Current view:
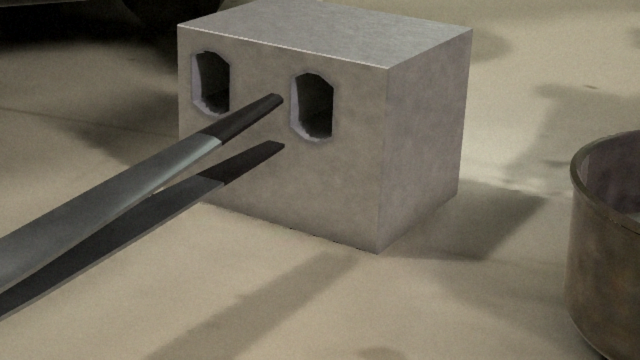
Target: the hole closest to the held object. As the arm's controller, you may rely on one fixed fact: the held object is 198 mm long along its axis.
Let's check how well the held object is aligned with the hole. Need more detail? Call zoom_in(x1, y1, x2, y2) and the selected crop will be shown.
zoom_in(120, 0, 400, 280)
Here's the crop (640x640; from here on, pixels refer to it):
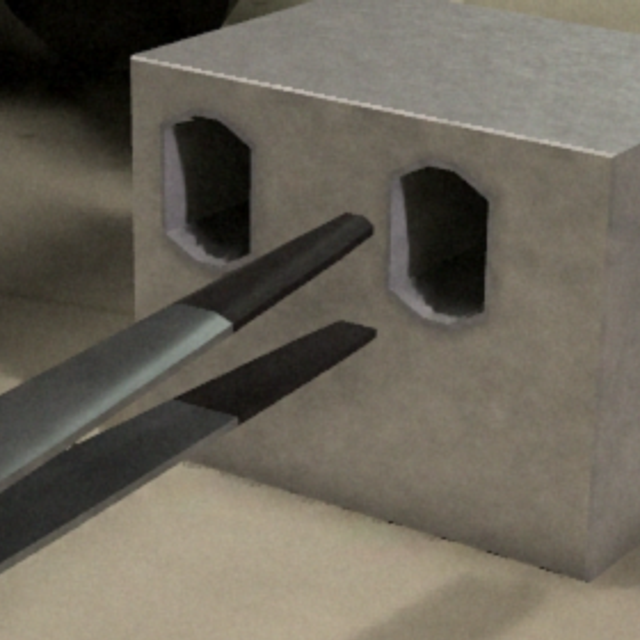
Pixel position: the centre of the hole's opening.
(438, 245)
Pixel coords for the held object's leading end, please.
(357, 277)
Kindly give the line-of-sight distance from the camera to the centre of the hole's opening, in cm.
28.9 cm
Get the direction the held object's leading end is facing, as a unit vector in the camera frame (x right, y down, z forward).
[0.53, -0.37, 0.77]
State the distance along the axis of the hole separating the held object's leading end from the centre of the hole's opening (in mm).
13.9 mm
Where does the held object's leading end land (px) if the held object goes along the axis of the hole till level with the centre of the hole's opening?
(420, 247)
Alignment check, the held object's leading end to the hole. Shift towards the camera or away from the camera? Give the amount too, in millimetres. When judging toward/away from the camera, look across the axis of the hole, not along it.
Towards, 2.6 mm
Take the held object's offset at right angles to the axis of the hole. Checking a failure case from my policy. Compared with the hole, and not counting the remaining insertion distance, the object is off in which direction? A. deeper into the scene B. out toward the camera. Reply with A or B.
A
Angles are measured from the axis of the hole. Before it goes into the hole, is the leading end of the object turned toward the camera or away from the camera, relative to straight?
toward
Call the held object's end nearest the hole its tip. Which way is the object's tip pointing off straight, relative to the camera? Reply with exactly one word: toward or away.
toward
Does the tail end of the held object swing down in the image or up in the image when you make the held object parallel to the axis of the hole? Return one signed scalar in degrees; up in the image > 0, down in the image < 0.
2.9
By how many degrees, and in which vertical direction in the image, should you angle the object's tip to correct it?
2.9° down
